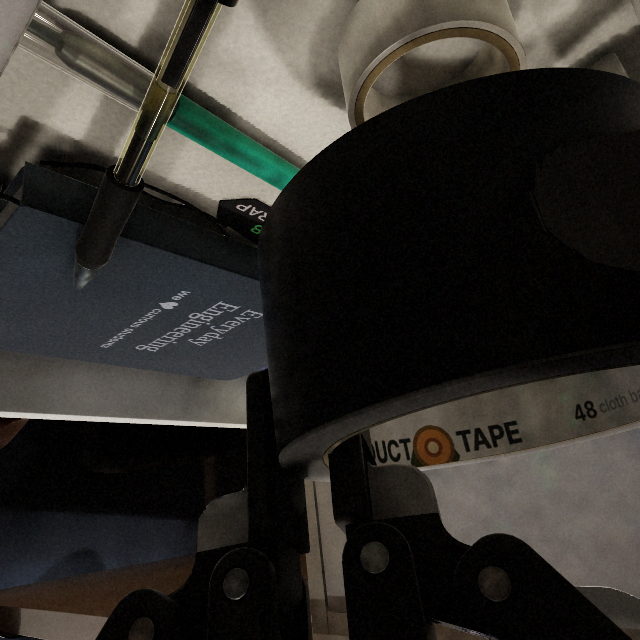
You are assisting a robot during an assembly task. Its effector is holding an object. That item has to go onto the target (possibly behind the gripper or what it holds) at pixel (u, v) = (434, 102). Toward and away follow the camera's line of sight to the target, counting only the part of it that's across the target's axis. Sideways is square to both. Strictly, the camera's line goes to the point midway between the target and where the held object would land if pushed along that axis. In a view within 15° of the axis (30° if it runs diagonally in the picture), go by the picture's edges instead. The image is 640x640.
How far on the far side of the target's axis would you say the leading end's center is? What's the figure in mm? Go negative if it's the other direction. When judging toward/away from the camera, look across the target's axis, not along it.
0.8
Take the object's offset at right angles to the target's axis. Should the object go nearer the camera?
Yes
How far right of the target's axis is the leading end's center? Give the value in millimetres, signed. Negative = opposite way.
-3.5
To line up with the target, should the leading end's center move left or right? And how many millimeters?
3.5 mm right
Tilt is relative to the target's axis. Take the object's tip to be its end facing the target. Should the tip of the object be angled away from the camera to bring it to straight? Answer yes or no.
no
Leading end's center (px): (452, 235)
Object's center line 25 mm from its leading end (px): (480, 326)
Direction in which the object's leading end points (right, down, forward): [-0.15, -0.90, 0.40]
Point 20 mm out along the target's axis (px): (449, 162)
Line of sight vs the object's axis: 60°
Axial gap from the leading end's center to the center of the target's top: 40.3 mm
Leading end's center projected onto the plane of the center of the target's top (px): (422, 108)
